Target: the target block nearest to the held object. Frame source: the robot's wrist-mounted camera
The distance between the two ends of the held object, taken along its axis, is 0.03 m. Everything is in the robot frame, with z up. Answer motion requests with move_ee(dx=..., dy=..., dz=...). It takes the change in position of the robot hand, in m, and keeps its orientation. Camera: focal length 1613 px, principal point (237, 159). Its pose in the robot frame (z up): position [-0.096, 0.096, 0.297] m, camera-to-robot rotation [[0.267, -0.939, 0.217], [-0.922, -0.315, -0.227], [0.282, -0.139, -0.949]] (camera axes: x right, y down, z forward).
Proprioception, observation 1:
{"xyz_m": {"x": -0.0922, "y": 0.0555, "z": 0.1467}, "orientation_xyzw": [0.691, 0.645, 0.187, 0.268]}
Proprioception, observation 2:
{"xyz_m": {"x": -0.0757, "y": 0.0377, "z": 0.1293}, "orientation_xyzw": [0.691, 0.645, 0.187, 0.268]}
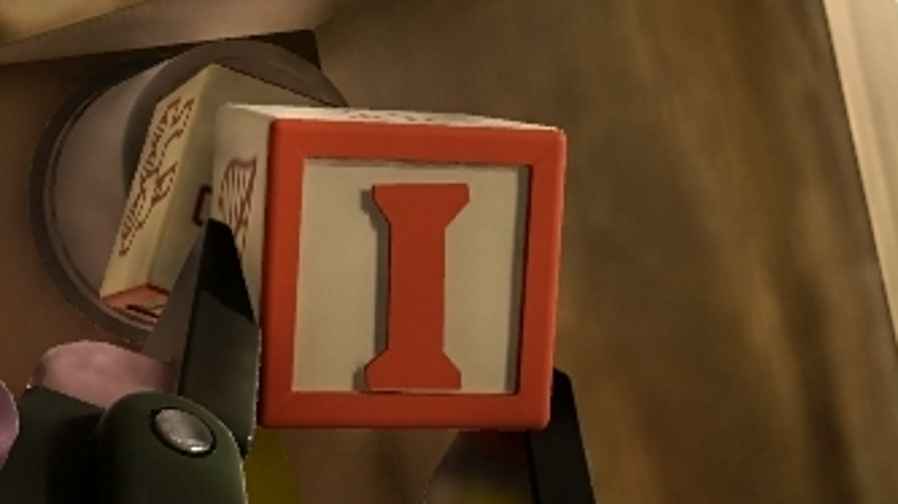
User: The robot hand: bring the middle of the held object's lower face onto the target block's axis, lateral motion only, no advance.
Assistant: move_ee(dx=0.0054, dy=0.0013, dz=0.0000)
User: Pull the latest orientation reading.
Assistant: [0.691, 0.645, 0.187, 0.268]
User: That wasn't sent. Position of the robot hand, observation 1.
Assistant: {"x": -0.0922, "y": 0.0555, "z": 0.1467}
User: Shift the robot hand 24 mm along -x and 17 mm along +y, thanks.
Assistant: move_ee(dx=-0.0240, dy=0.0170, dz=0.0000)
